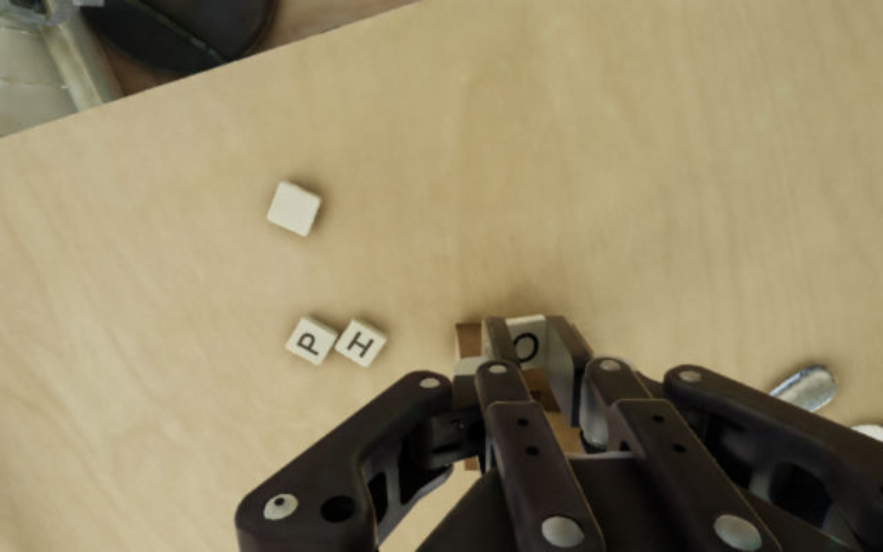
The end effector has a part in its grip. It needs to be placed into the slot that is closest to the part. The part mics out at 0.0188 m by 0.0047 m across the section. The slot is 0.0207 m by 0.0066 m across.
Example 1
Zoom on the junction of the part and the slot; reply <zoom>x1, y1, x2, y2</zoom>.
<zoom>440, 280, 580, 420</zoom>
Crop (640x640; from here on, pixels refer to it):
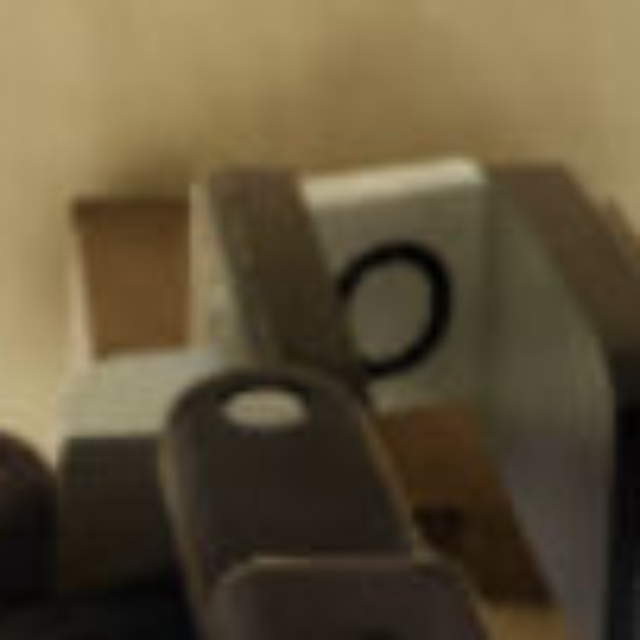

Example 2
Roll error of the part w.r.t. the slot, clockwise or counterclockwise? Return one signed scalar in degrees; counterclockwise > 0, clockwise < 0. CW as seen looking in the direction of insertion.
18

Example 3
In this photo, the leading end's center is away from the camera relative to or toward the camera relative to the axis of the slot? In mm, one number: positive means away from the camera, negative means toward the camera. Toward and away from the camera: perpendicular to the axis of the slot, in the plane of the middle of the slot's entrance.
4.6

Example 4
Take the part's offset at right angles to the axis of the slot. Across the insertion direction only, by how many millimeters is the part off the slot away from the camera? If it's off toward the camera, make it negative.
+4.6 mm

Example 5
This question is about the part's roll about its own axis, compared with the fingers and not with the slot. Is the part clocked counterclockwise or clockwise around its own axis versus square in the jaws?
counterclockwise
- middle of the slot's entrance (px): x=342, y=529
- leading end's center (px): x=367, y=403
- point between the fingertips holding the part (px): x=375, y=279
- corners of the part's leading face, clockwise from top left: x=245, y=409, x=458, y=371, x=489, y=398, x=271, y=437
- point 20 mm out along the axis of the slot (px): x=356, y=293
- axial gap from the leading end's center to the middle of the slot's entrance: 8.6 mm
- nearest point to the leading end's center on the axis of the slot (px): x=348, y=430
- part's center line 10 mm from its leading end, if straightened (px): x=375, y=286
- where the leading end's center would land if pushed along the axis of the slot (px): x=361, y=500
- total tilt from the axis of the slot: 1°
